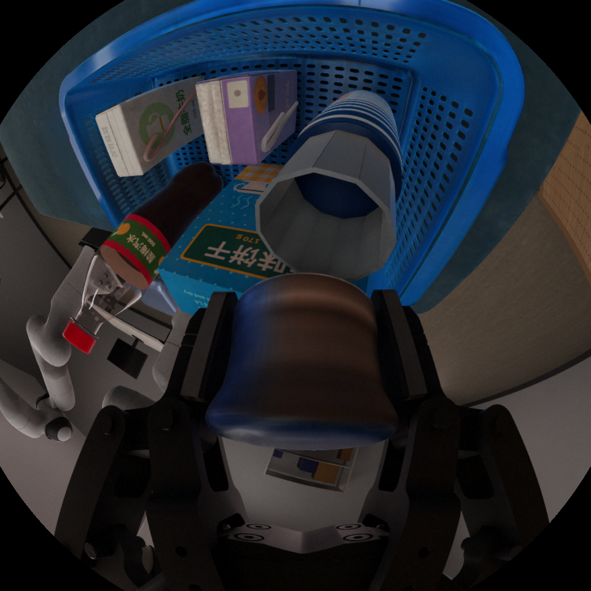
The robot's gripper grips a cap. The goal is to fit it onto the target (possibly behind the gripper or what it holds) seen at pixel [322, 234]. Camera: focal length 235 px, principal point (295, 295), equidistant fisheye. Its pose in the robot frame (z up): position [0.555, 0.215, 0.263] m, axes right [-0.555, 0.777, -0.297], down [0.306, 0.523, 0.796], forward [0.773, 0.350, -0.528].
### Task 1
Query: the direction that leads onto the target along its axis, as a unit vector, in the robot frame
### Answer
[0.00, 0.00, -1.00]
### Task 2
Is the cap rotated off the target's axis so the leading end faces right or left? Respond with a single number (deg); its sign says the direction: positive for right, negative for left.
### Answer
-13
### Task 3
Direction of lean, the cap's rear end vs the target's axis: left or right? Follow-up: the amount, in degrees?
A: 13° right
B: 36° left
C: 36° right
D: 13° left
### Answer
A
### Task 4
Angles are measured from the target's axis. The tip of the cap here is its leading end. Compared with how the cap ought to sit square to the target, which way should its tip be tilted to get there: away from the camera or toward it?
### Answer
Toward it
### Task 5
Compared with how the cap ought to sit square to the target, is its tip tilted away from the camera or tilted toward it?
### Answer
Away from the camera
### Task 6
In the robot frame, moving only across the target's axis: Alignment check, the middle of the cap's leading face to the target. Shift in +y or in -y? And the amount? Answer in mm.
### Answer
-y, 15.7 mm
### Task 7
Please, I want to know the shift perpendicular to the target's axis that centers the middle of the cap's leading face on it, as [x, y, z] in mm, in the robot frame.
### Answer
[-21.7, -15.7, 0.0]
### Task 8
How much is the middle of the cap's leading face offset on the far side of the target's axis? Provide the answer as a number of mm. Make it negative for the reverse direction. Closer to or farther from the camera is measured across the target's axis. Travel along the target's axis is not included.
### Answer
26.5
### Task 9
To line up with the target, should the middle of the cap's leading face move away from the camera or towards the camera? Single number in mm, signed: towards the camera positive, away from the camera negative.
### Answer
26.5
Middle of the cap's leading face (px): (304, 324)
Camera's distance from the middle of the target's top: 6.6 cm
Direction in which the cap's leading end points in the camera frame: [0.05, -0.74, 0.67]
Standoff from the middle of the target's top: 14.5 mm
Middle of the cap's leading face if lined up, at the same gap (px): (308, 273)
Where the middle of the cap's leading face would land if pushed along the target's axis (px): (316, 290)
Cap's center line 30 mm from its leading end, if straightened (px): (275, 412)
